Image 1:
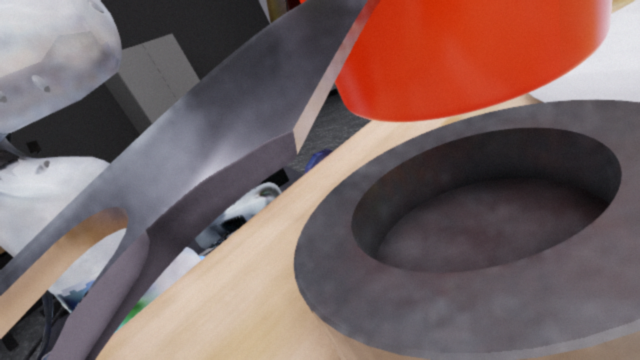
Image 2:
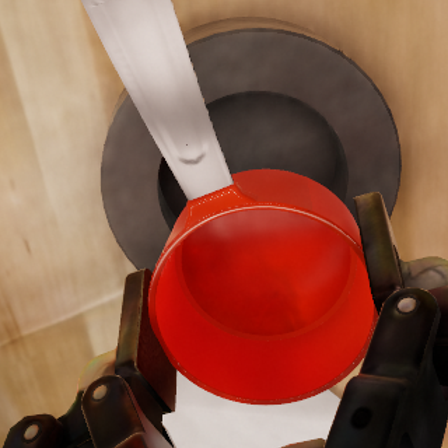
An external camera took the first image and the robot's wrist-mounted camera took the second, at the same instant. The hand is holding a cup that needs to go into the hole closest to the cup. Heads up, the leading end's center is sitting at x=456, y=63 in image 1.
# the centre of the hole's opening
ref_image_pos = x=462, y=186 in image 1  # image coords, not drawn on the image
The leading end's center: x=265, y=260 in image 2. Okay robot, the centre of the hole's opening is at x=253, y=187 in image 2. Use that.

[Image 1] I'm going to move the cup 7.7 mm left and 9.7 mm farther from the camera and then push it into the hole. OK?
No. That move goes the wrong way. Swing the cup's tail end 5° left and 8° farther from the camera, pivoting on its leading end. Move the cup 7.7 mm left and 9.7 mm closer to the camera. Then push it straight in.
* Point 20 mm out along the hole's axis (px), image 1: x=439, y=118
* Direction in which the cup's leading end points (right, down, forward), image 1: [0.38, 0.78, 0.49]
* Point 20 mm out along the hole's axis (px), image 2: x=261, y=211
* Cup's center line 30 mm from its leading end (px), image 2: x=263, y=309
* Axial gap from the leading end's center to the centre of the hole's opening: 29.1 mm
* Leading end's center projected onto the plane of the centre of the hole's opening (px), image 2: x=254, y=220
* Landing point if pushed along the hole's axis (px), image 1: x=486, y=161

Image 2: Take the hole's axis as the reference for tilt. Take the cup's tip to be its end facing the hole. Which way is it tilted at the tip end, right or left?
right

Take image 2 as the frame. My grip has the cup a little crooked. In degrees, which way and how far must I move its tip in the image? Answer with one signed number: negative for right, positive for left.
8°

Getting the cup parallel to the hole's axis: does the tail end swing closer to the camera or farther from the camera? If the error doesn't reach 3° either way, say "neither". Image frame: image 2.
Farther

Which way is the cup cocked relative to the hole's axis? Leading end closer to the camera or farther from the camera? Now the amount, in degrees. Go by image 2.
Farther, 5°
